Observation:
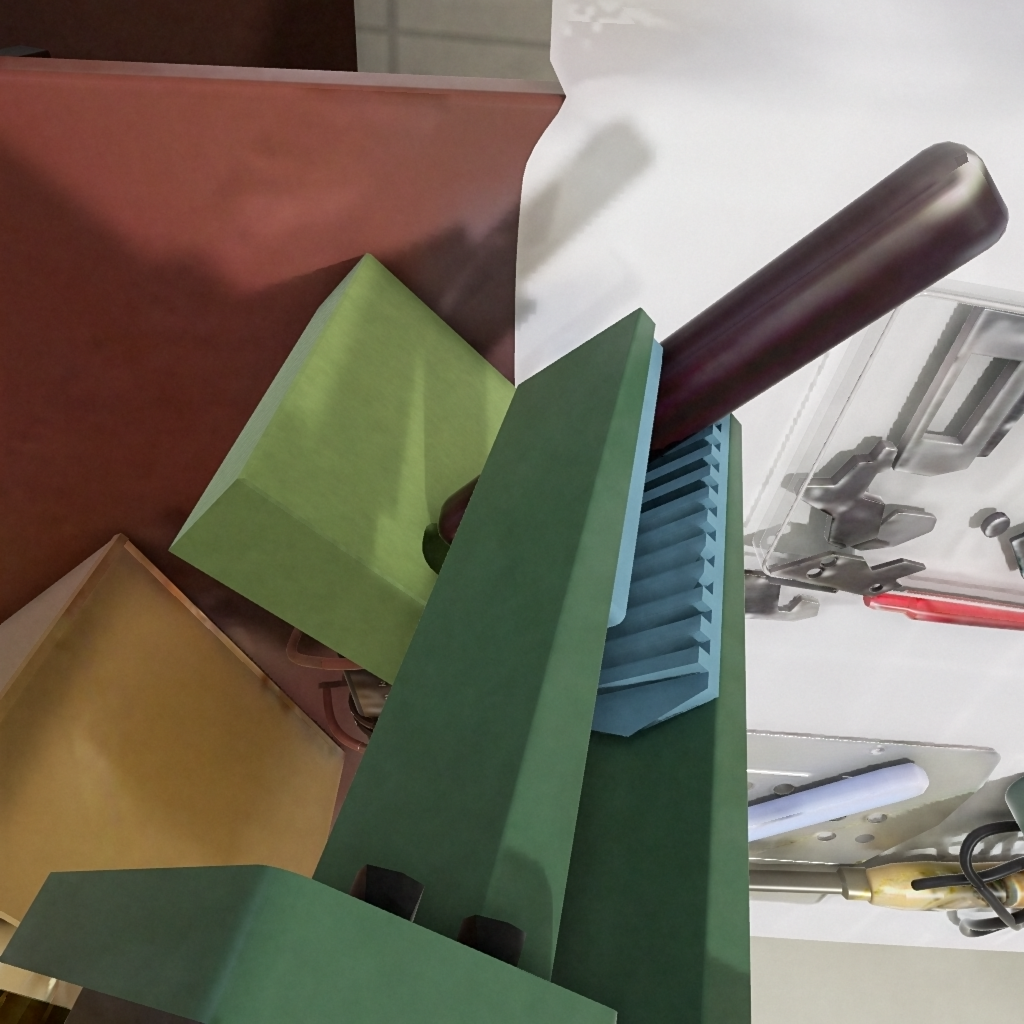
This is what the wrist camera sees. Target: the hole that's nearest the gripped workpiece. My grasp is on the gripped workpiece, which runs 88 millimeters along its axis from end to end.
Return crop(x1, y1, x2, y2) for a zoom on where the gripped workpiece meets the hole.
crop(330, 430, 550, 650)
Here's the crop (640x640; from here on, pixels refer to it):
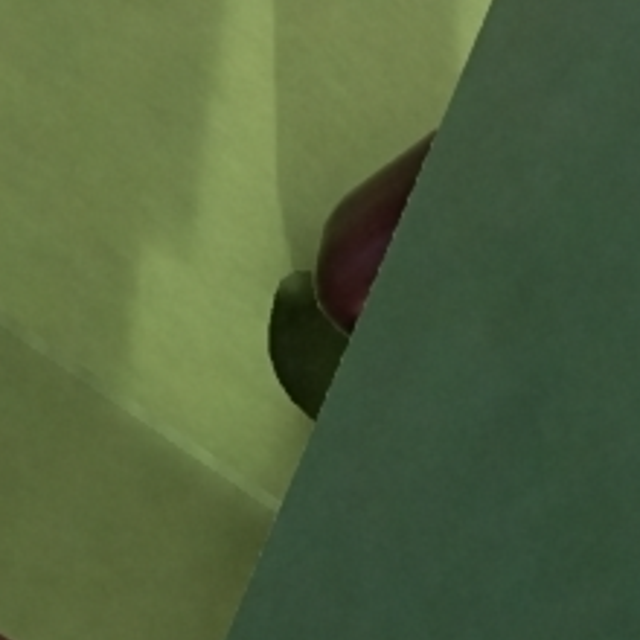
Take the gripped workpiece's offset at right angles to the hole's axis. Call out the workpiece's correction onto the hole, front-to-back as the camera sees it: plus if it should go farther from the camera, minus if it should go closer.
-3.6 mm
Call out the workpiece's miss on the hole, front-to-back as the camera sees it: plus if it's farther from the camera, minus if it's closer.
+3.6 mm
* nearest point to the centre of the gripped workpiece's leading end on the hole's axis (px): (369, 373)
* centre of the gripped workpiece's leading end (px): (371, 318)
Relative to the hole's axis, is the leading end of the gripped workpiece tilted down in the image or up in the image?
up
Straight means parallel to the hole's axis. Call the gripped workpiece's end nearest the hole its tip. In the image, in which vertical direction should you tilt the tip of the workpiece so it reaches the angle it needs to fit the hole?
Down
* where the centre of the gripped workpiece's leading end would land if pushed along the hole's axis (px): (364, 324)
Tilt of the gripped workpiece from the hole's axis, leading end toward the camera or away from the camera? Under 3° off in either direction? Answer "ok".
ok
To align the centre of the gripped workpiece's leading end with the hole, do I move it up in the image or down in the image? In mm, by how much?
2.5 mm down
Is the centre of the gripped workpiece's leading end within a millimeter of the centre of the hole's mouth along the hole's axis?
yes
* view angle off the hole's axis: 56°
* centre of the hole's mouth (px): (362, 378)
